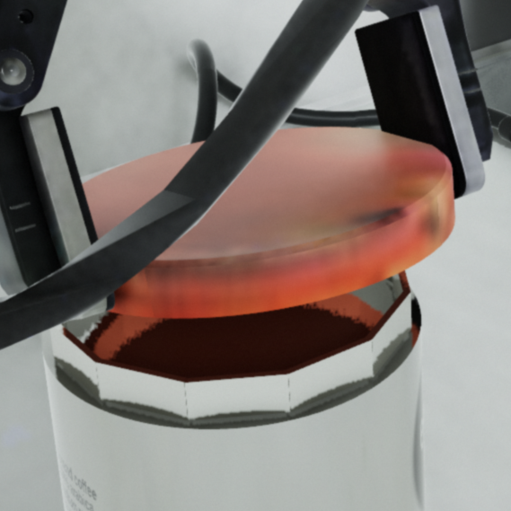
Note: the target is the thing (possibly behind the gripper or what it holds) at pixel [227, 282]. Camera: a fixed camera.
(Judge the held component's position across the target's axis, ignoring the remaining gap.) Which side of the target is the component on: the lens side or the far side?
the far side
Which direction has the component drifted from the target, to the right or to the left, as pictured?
It has drifted to the right.
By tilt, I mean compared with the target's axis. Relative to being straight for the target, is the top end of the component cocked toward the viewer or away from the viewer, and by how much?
Away from the viewer, 9.3°
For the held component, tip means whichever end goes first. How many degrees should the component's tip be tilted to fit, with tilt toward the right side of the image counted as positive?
-4.4°
